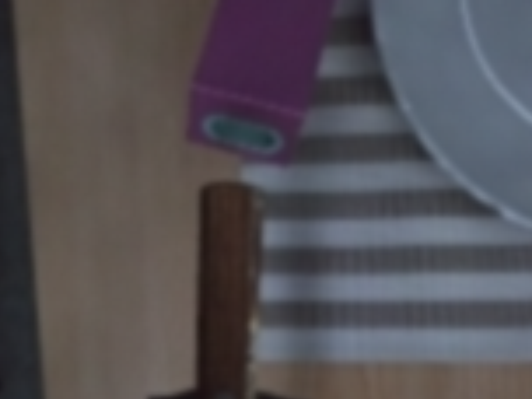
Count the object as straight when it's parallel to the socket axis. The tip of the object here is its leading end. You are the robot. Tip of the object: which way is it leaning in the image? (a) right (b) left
b
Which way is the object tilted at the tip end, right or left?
Left
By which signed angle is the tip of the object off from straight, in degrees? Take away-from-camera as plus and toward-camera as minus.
-14.1°
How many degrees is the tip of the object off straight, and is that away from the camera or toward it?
14.1°, toward the camera
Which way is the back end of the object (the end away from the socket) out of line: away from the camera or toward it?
Away from the camera
